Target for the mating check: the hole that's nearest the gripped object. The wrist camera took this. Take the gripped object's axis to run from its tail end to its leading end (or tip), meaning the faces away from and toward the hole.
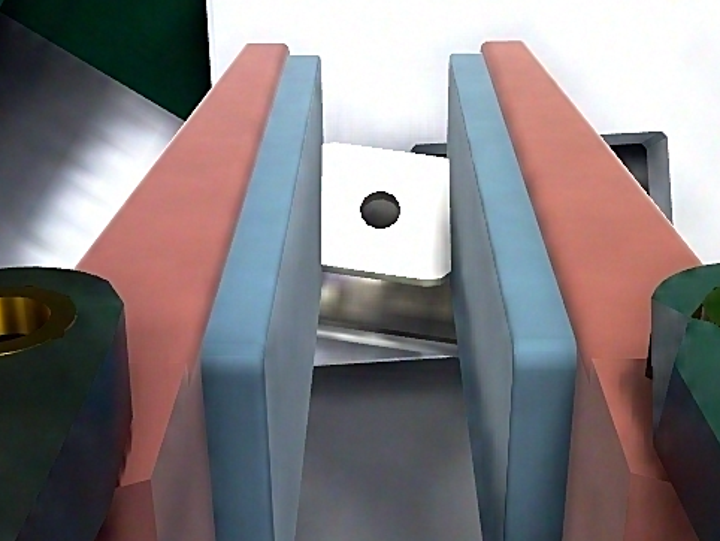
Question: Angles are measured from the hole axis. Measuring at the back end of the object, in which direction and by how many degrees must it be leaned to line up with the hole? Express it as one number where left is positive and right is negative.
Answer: -3°
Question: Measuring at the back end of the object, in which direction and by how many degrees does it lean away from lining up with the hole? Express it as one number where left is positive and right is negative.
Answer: +3°
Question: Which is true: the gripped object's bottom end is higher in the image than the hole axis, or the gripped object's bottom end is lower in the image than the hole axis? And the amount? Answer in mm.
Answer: 6.6 mm lower
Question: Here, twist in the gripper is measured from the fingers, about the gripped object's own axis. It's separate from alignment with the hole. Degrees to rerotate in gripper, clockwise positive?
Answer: -9°
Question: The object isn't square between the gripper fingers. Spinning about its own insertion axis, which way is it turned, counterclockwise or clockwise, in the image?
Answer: clockwise
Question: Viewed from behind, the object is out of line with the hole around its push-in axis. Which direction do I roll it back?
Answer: Counterclockwise
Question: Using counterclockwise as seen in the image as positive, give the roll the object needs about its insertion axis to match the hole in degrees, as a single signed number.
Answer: 13
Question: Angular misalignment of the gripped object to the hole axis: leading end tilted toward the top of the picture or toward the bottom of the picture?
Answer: Down
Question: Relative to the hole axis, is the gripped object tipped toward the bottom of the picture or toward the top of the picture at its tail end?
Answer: Up
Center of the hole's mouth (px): [544, 216]
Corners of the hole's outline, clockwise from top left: [409, 144], [667, 130], [676, 286], [419, 302]
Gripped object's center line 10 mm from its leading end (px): [367, 236]
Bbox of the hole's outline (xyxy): [409, 130, 676, 302]
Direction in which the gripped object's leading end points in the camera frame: [0.01, 0.28, 0.96]
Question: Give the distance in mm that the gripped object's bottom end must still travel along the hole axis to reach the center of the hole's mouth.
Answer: Hard to tell from nearly end-on: about 0 to 11 mm. A look from the side would settle it.
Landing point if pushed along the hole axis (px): [366, 275]
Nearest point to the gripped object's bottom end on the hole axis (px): [557, 209]
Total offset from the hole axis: 20.7 mm
